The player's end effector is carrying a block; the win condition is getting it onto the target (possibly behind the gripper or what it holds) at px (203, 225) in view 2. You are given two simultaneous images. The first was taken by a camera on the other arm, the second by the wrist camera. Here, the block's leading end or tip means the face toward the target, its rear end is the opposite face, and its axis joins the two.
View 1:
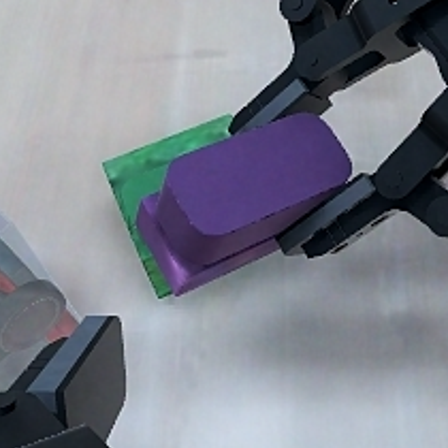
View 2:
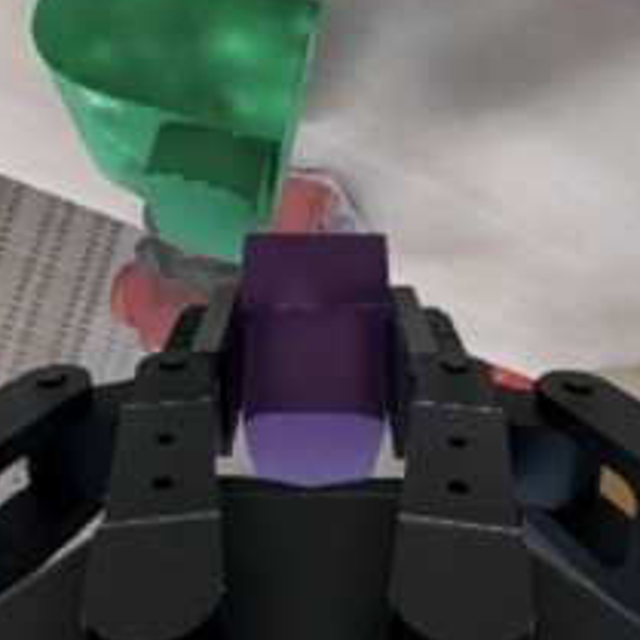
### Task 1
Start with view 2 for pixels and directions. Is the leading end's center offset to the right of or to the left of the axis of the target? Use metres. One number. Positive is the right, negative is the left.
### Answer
0.033
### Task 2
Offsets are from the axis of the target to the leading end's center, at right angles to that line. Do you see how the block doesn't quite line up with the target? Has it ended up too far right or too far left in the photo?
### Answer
It's ended up too far right.
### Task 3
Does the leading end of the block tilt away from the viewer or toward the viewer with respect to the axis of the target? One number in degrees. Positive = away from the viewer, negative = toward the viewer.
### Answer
17
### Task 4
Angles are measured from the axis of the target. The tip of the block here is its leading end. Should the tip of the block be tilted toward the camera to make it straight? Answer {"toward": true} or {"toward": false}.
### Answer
{"toward": true}
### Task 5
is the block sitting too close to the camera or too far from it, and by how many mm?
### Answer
too close to the camera, 5 mm
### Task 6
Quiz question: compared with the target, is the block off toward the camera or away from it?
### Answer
Toward it
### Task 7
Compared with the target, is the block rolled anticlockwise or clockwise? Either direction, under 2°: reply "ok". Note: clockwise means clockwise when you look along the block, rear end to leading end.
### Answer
Anticlockwise
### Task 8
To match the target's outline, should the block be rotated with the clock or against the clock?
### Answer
with
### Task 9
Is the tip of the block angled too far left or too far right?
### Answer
Too far left
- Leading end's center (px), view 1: [233, 225]
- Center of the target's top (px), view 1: [194, 182]
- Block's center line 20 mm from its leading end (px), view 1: [247, 199]
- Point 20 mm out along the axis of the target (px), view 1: [187, 152]
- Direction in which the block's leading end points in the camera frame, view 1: [-0.27, 0.42, 0.87]
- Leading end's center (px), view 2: [314, 304]
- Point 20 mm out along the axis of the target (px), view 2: [181, 297]
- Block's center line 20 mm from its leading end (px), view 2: [314, 378]
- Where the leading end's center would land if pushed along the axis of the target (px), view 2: [327, 252]
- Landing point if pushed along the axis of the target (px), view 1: [236, 244]
